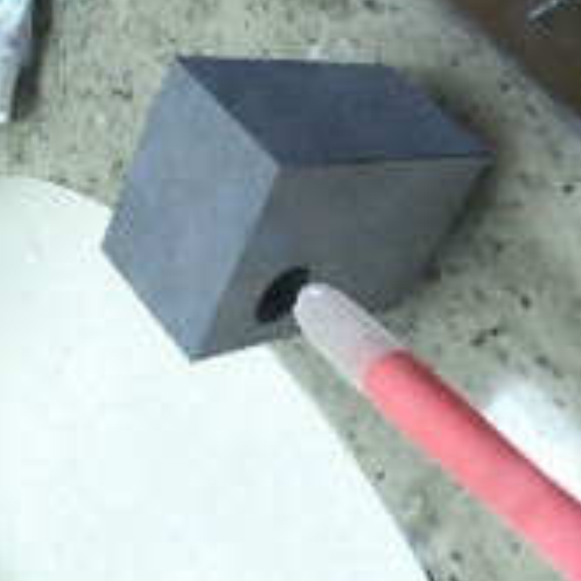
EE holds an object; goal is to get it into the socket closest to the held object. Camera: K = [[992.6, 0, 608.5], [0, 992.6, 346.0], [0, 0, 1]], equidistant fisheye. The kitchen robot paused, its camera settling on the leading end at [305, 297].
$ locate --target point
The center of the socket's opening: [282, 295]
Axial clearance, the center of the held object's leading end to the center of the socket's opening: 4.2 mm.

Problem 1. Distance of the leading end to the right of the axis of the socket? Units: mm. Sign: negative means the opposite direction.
3.1
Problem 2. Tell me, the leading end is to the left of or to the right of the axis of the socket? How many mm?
3.1 mm right
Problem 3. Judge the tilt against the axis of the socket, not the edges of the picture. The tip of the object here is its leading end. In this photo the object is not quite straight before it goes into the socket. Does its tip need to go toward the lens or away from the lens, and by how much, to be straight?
Toward the lens, 15°
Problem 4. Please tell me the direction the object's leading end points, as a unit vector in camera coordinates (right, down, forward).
[-0.72, -0.53, 0.45]
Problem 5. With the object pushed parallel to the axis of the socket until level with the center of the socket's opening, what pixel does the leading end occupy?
[292, 284]
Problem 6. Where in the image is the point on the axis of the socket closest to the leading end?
[294, 309]
